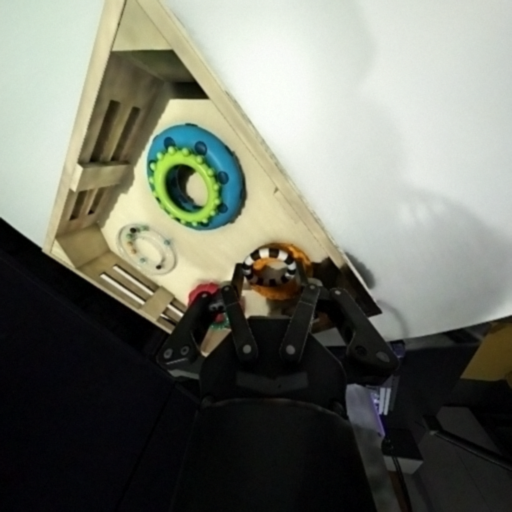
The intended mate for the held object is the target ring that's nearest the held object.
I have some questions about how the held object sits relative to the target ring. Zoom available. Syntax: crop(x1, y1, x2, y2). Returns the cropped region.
crop(190, 180, 360, 350)
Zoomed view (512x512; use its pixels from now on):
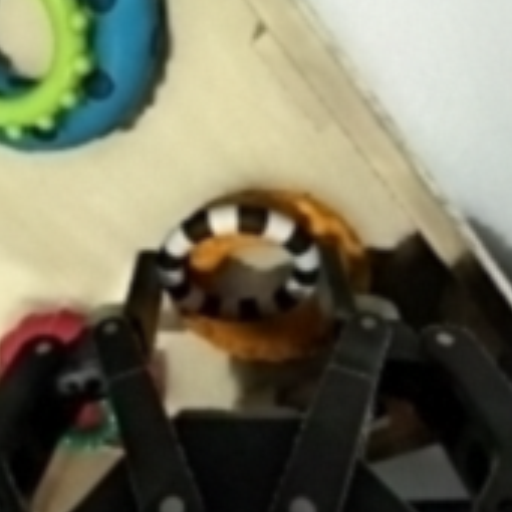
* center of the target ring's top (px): (262, 298)
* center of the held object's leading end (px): (237, 259)
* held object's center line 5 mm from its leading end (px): (237, 269)
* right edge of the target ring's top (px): (357, 310)
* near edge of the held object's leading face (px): (244, 202)
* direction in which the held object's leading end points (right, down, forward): [0.04, -0.70, 0.72]
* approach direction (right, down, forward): [0.16, -0.54, 0.83]
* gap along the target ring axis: 8.1 mm
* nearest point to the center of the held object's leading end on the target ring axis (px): (261, 311)
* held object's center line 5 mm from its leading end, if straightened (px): (236, 267)
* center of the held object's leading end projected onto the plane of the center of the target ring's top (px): (239, 247)

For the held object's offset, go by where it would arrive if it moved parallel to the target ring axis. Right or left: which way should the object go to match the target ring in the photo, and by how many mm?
Right, 11.7 mm

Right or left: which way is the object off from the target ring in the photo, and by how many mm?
Left, 11.7 mm

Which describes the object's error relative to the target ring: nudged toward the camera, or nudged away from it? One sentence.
It's nudged toward the camera.

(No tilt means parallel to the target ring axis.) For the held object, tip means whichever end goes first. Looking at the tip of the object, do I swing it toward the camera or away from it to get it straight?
Away

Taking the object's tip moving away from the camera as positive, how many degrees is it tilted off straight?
-11°

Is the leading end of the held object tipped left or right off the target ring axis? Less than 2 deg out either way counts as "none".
left

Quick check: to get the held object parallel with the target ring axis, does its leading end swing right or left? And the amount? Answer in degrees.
right, 7 deg
